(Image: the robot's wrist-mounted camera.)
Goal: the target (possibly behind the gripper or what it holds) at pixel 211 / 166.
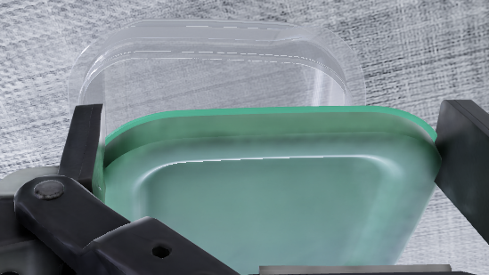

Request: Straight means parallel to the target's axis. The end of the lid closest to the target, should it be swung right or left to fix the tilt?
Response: It should be swung right.
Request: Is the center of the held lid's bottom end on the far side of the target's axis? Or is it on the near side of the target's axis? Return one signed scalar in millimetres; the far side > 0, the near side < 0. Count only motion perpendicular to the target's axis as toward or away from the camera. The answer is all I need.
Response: -0.9
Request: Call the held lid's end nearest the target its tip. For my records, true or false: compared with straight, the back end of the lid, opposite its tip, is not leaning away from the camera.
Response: False
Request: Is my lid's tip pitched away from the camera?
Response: No.
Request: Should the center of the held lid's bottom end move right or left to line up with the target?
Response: Left
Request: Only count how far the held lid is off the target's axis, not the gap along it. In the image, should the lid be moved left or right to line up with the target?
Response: Left
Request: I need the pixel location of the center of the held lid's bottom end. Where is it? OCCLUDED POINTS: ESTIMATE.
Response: (255, 213)
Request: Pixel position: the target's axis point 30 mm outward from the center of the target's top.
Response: (209, 240)
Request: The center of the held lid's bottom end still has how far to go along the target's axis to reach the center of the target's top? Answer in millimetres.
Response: 20.3 mm
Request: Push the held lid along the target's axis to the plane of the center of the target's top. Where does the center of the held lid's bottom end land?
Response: (253, 165)
